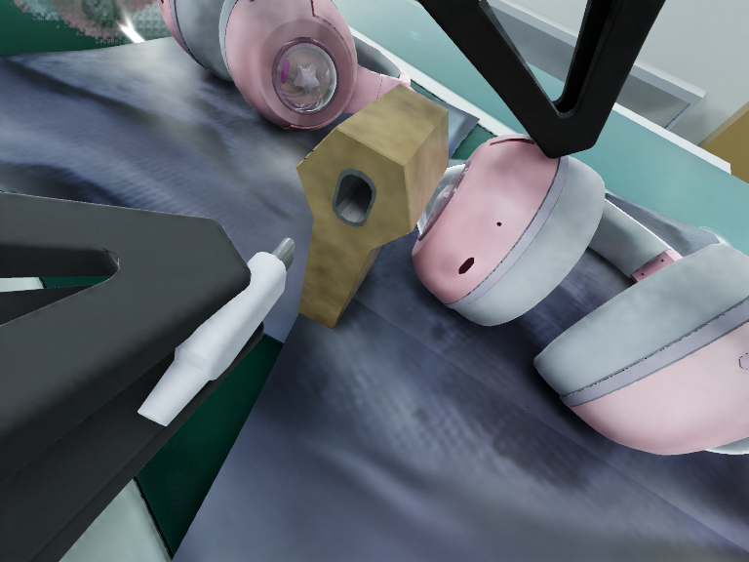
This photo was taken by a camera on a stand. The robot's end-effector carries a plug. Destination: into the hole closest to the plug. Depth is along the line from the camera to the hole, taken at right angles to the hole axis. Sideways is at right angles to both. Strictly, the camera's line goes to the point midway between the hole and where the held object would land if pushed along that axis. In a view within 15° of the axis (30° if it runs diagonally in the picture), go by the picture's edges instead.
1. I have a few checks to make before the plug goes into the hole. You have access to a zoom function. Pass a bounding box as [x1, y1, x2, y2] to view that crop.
[0, 30, 460, 490]
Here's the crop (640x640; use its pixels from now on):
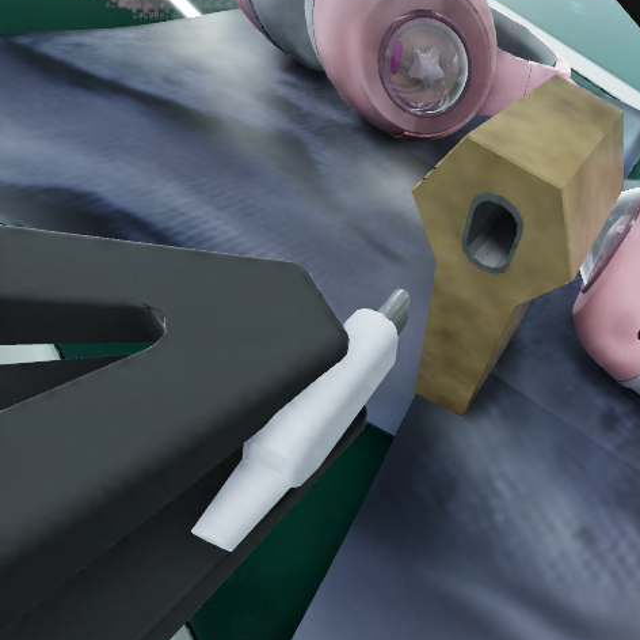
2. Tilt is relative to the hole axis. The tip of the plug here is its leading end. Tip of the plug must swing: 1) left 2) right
2
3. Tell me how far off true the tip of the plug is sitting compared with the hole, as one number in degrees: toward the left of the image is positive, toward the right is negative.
4°
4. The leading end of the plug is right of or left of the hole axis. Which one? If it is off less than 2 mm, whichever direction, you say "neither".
left
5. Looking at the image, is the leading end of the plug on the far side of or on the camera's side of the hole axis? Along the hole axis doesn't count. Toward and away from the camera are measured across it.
camera's side
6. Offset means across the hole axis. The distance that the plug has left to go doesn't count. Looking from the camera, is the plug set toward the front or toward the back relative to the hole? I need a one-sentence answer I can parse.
It is set toward the front.
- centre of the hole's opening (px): (490, 236)
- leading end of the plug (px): (401, 308)
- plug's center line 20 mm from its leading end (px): (313, 415)
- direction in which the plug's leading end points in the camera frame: [0.31, -0.69, 0.66]
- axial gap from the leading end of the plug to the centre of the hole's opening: 28 mm
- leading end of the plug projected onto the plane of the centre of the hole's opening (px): (485, 221)
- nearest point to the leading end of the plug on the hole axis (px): (410, 325)
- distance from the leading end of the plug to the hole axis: 3 mm
